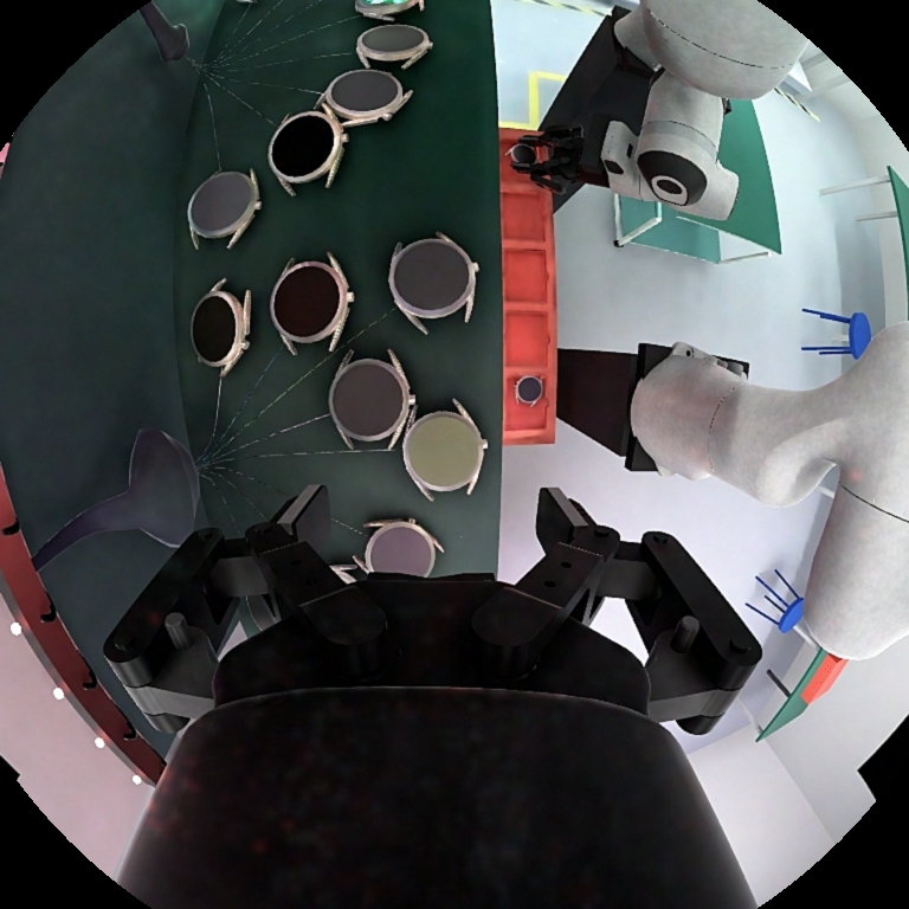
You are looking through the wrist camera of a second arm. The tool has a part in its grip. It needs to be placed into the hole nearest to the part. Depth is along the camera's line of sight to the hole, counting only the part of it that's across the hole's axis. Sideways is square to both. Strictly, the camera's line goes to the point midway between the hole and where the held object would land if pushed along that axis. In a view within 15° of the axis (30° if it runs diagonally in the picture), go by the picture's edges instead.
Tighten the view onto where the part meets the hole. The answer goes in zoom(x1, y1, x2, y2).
zoom(470, 90, 590, 210)
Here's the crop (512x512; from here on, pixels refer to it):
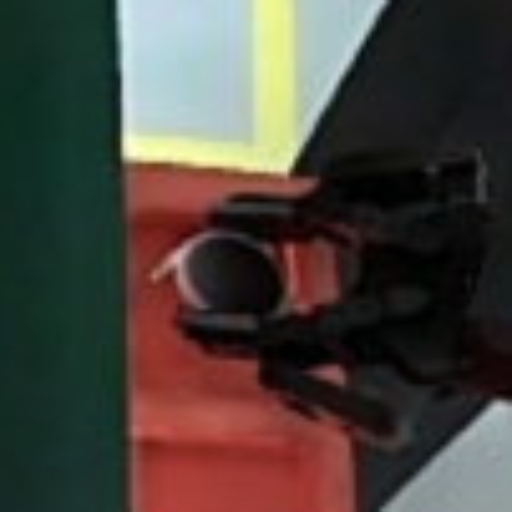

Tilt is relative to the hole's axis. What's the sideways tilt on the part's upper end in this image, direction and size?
Right, 10.9°

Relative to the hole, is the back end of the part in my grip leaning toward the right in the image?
Yes

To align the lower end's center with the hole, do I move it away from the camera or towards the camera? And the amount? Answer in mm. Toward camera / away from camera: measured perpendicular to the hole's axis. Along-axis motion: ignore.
Hard to tell from this view: probably between 12.0 mm towards and 0.0 mm. I'd look again from closer, or from another side.

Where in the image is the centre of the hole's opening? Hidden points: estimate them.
[211, 304]

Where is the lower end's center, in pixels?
[225, 288]

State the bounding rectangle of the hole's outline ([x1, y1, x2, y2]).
[103, 205, 318, 409]

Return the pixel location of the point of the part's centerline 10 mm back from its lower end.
[235, 279]

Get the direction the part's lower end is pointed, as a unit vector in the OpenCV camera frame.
[-0.26, -0.30, 0.92]

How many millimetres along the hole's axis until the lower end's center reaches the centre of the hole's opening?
Can't tell exactly at this size: about 0 to 49 mm. A closer look would help.

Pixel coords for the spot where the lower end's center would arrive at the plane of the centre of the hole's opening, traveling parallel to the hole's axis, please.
[220, 297]
